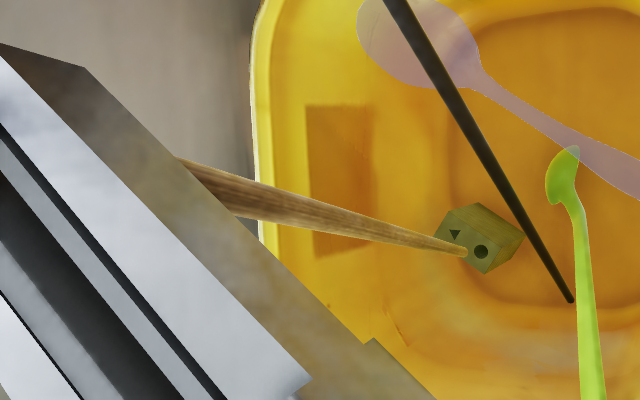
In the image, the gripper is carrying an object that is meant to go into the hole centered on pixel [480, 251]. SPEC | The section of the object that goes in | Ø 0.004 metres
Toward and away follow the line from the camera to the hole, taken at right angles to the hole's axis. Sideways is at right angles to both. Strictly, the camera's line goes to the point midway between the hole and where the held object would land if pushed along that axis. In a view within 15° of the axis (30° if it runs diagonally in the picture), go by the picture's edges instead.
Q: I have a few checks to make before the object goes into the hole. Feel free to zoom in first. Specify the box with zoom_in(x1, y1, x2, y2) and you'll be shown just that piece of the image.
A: zoom_in(440, 200, 540, 300)
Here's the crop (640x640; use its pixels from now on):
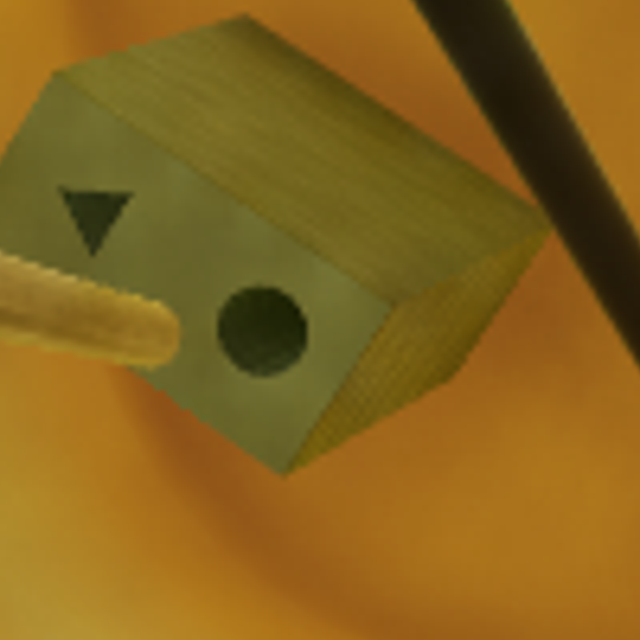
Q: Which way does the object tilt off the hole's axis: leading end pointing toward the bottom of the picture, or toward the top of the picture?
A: Down
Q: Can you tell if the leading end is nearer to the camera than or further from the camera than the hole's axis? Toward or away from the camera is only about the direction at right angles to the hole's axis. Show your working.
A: Leading end at x=155, y=336, hole at x=262, y=331
Gap along the axis ≈ 32.8 mm
Pushed straight in, it lands at x=329, y=255
Its miss has a component of 94.0 px nearer to the camera
Scale that way ≈ 15.86 px/mm
Offset = 94.0 / 15.86 = 5.9 mm
Answer: Nearer
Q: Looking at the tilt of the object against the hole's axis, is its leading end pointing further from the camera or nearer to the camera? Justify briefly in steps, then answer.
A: Leading end at x=155, y=336
20 mm back along its center line: x=58, y=312
If it were straight, that would be at x=29, y=395
The difference has a component of 59.4 px nearer to the camera
At about 18.52 px/mm, that's 59.4 / 18.52 = 3.2 mm
Its tail end leans asin(3.2 / 20) = 9° that way, so its leading end points further from the camera
Answer: Further
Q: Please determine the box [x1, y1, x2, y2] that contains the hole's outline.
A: [217, 285, 307, 376]
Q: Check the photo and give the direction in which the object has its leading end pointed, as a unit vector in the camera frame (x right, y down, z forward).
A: [0.42, 0.13, 0.90]
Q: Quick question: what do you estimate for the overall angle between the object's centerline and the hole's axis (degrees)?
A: 13
